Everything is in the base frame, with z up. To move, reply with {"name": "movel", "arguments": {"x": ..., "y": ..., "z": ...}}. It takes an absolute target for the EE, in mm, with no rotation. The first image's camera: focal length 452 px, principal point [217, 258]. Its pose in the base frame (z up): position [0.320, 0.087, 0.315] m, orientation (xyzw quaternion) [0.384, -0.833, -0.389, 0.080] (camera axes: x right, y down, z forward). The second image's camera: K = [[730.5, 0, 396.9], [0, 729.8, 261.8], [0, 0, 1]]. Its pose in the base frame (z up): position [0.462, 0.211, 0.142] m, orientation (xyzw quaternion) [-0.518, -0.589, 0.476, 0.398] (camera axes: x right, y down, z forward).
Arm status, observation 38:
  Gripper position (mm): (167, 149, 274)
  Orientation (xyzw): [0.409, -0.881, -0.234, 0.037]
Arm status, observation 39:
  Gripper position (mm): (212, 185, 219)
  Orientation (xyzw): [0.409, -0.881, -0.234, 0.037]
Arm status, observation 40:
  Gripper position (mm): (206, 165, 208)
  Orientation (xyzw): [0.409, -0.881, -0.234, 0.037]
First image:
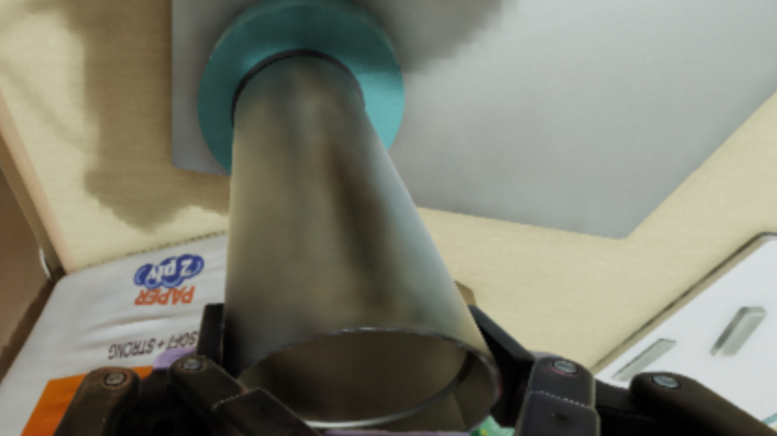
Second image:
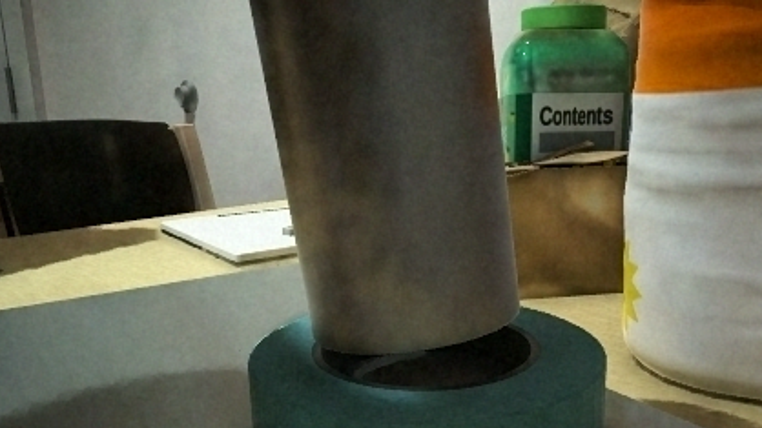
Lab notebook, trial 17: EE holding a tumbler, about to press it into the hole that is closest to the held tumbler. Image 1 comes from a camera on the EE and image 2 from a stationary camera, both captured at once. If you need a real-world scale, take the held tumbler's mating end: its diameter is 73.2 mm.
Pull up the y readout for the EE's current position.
165
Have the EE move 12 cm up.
{"name": "movel", "arguments": {"x": 206, "y": 165, "z": 328}}
